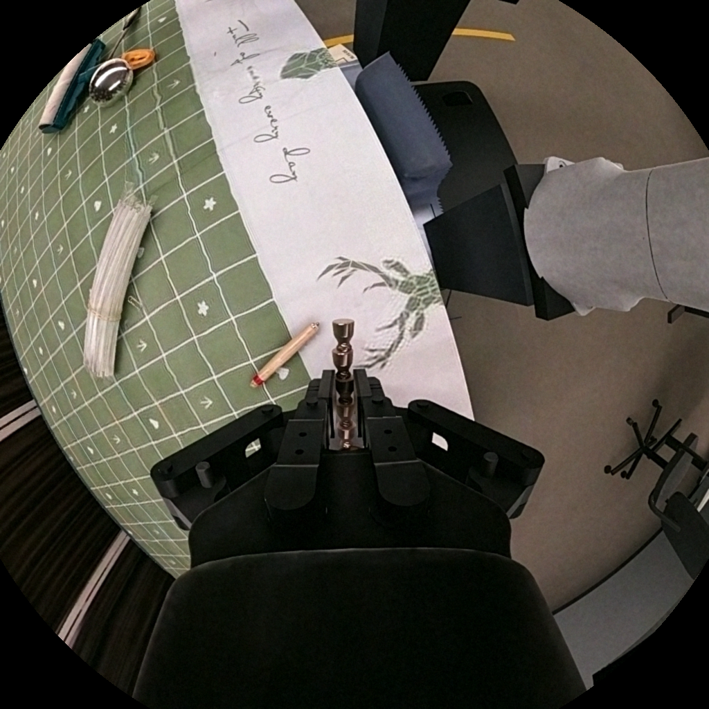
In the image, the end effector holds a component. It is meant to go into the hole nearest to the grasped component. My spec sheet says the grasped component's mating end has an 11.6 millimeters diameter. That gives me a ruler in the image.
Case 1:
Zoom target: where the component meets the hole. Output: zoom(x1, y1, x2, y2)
zoom(290, 370, 410, 490)
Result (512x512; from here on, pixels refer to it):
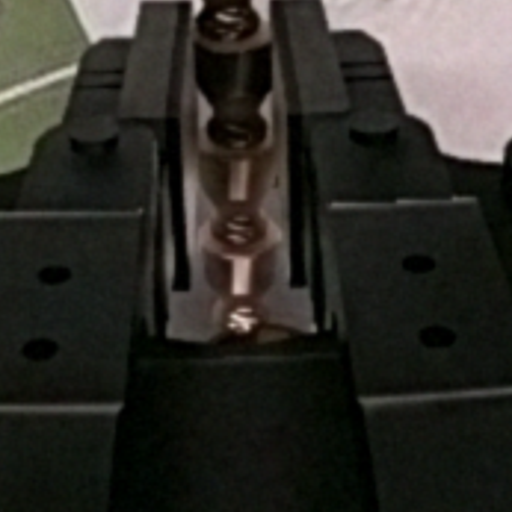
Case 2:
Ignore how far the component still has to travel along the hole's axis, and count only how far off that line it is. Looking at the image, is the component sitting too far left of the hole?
Yes
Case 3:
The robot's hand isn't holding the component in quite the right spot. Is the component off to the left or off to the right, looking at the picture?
It's off to the left.
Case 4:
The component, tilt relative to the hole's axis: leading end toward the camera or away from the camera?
away
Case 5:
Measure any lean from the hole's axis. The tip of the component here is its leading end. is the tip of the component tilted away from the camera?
yes
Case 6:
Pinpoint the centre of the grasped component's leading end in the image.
[242, 319]
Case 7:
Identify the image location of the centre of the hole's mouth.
[261, 361]
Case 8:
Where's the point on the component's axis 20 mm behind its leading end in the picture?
[237, 208]
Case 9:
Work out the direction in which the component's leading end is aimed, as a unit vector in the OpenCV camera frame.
[0.02, 0.94, 0.34]
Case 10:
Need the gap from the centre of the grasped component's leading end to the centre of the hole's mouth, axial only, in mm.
6
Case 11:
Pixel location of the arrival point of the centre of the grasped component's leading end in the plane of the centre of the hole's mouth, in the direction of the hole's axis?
[243, 348]
